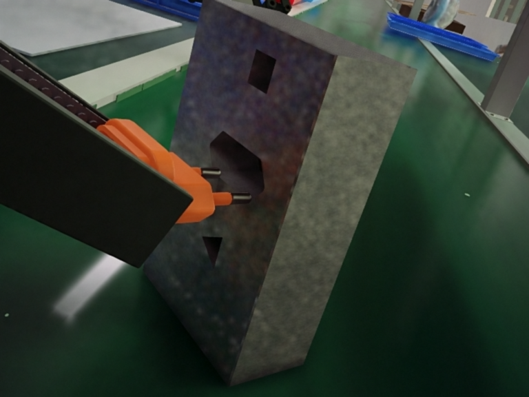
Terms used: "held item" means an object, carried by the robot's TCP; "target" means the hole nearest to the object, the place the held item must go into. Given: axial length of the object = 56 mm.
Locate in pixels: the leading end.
(233, 185)

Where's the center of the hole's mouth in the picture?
(235, 165)

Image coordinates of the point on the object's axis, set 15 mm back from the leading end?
(197, 185)

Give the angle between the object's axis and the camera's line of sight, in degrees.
49

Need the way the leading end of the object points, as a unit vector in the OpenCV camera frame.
[0.72, -0.03, 0.69]

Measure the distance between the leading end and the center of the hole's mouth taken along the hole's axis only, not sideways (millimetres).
1.3

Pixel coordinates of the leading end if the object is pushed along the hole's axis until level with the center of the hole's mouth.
(236, 184)

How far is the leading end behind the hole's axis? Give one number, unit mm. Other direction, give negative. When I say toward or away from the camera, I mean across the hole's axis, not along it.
-0.6

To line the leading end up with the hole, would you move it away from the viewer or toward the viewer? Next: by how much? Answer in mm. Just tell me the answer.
0.6 mm away

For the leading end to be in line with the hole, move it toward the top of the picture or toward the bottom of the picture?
Up

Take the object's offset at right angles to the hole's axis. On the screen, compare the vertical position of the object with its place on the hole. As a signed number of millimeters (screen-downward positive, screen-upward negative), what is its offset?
+6.6 mm

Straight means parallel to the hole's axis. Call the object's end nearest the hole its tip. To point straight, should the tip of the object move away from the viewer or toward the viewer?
toward

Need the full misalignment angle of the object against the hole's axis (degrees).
5
